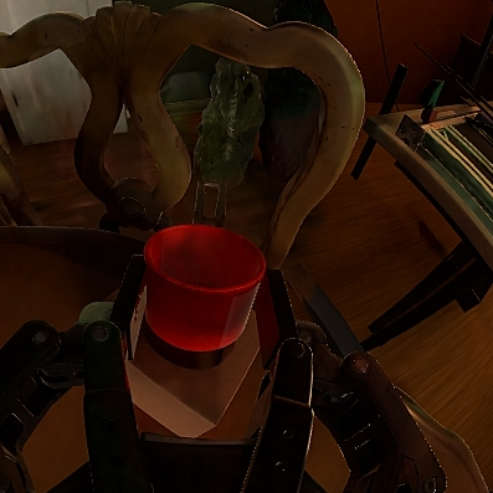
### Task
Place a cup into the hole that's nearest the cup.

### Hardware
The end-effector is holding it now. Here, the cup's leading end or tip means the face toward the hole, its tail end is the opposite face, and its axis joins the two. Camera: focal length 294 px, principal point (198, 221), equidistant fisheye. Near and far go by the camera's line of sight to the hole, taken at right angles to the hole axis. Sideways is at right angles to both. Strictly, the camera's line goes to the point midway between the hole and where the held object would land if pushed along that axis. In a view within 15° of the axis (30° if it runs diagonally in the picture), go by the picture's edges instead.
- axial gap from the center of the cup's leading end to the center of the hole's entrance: 7.8 mm
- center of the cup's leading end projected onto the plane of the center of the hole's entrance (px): (190, 321)
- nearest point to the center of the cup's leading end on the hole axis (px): (195, 315)
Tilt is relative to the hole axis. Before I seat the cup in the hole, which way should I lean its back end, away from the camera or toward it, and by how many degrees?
Toward the camera, by 3 degrees.
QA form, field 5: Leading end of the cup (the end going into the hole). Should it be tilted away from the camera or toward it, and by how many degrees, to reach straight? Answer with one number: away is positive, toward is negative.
3°
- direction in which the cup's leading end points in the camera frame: [-0.12, 0.89, 0.43]
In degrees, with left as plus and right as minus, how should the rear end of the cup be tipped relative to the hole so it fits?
-16°
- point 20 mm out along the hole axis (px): (204, 300)
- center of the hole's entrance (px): (189, 323)
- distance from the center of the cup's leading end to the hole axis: 1.4 mm
